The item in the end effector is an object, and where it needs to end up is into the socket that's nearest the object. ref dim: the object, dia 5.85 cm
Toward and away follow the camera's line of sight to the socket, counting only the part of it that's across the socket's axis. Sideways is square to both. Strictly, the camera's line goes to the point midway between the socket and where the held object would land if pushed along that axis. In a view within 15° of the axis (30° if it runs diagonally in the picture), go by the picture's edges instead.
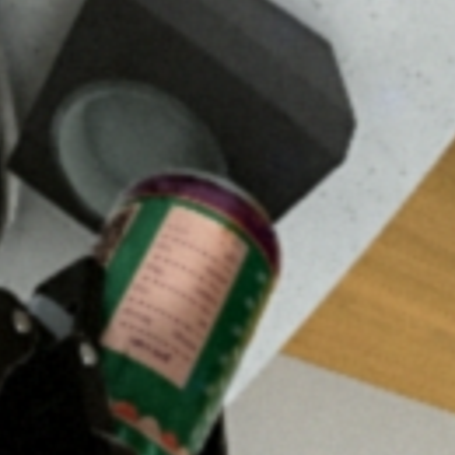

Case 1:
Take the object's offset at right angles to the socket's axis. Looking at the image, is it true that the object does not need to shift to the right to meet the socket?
Yes
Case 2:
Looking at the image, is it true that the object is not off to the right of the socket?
No
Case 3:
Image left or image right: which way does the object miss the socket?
Image right
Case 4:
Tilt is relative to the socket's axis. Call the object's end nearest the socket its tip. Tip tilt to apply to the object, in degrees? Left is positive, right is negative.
-3°
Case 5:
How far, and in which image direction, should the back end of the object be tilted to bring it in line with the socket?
3° to the left
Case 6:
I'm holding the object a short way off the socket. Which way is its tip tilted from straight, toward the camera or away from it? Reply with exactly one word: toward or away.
toward
